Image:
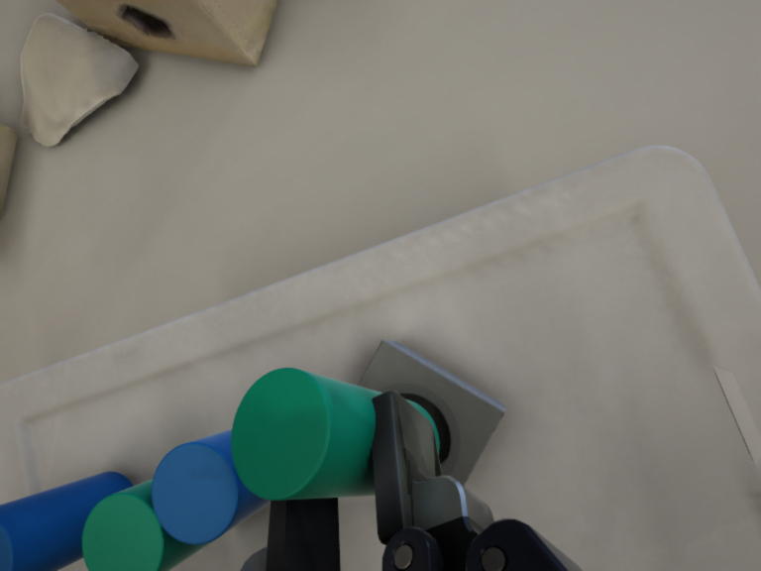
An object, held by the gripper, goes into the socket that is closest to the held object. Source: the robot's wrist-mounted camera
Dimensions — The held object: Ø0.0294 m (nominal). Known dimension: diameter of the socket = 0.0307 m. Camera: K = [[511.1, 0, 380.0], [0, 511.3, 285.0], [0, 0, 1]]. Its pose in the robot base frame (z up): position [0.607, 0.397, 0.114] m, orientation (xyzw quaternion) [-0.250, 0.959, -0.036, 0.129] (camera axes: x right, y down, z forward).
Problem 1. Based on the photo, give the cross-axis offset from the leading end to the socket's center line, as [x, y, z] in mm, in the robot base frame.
[-0.1, -0.4, 0.0]

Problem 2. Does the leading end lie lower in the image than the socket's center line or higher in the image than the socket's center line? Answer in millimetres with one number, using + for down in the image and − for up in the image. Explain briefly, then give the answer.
Leading end at (398, 445), socket at (405, 438)
Gap along the axis ≈ 11.9 mm
Pushed straight in, it lands at (405, 439)
Its miss has a component of 1.1 px down in the image
Scale that way ≈ 2.99 px/mm
Offset = 1.1 / 2.99 = 0.4 mm
So: 0.4

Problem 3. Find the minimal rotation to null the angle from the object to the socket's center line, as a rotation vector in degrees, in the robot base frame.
[-1, -21, 0]

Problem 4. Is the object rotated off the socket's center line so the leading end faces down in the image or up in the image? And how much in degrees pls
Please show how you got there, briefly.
Leading end at (398, 445)
50 mm back along its center line: (301, 433)
If it were straight, that would be at (355, 482)
The difference has a component of 42.7 px up in the image
At about 4.39 px/mm, that's 42.7 / 4.39 = 9.7 mm
Its tail end leans asin(9.7 / 50) = 11° that way, so its leading end points down in the image
So: Down, 11°

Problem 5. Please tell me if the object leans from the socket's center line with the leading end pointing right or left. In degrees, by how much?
Right, 17°

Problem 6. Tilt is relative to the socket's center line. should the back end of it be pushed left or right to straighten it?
right

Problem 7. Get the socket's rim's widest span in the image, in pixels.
93 px

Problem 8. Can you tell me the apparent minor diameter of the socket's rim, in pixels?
86 px

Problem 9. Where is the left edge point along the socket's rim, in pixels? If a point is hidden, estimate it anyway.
(362, 436)

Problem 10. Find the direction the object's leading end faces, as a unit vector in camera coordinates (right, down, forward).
[0.50, 0.31, 0.81]

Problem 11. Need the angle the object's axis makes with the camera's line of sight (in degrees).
28°

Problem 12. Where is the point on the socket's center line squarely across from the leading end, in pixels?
(399, 444)
